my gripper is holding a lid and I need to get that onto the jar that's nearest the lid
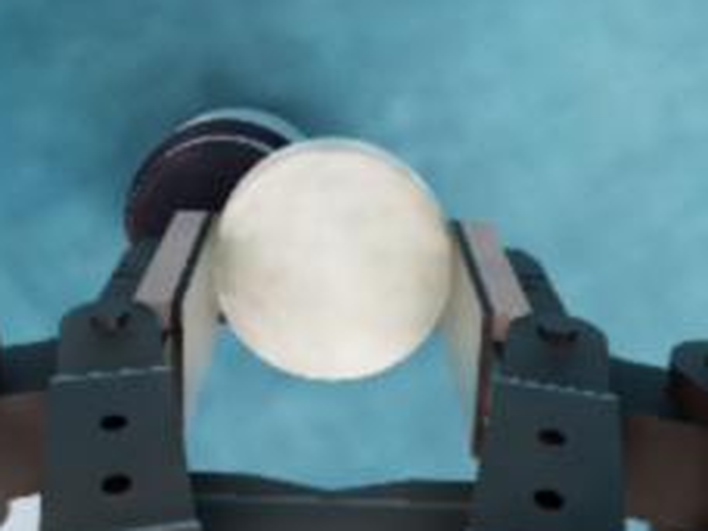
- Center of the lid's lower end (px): (332, 248)
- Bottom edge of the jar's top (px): (220, 327)
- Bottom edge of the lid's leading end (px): (331, 354)
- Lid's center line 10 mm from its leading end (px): (331, 268)
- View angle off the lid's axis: 19°
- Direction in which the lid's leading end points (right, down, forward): [0.03, -0.19, 0.98]
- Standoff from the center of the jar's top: 5.4 mm
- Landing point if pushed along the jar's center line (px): (332, 240)
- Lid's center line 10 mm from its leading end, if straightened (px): (331, 263)
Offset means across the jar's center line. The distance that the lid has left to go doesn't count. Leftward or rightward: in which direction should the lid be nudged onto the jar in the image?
Leftward
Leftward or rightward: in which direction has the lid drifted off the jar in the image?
Rightward
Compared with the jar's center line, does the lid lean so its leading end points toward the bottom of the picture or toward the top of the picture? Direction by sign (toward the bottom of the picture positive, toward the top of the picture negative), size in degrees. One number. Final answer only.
-4
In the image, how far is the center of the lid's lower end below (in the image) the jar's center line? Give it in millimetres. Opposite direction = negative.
0.9
